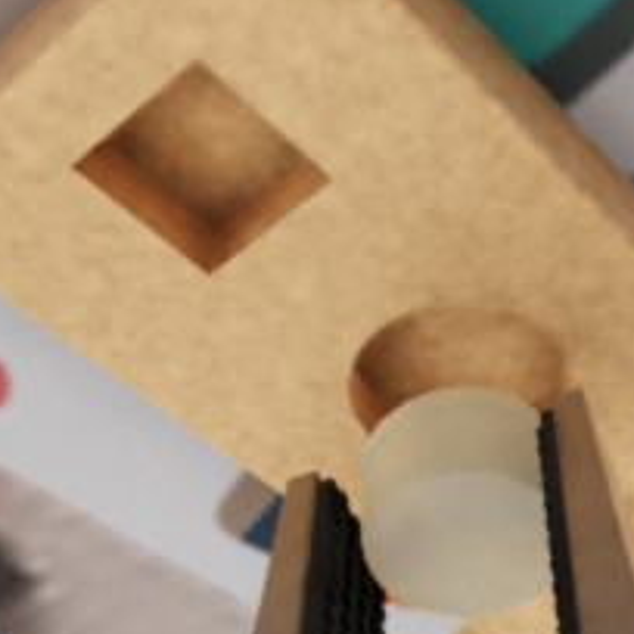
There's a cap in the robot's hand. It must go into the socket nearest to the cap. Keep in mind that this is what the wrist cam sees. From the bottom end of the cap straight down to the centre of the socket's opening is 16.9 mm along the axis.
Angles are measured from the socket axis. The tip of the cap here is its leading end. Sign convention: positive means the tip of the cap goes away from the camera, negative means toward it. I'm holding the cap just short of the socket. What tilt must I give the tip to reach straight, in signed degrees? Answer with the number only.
-6
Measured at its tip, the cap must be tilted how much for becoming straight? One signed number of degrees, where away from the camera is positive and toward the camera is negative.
-6°
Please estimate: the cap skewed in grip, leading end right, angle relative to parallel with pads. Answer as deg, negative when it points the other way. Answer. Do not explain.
0
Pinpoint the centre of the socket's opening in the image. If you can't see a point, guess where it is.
[461, 389]
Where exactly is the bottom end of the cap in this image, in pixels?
[463, 468]
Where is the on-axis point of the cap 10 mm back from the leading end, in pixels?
[466, 514]
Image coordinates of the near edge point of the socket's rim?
[458, 301]
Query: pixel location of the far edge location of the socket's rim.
[464, 469]
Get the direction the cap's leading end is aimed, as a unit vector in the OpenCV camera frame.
[-0.05, -0.60, 0.80]
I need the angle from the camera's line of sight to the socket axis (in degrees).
43
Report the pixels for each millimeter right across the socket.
6.5
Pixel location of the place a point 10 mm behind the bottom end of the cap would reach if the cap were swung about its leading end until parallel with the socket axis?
[465, 519]
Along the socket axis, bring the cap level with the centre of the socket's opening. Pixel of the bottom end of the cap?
[460, 390]
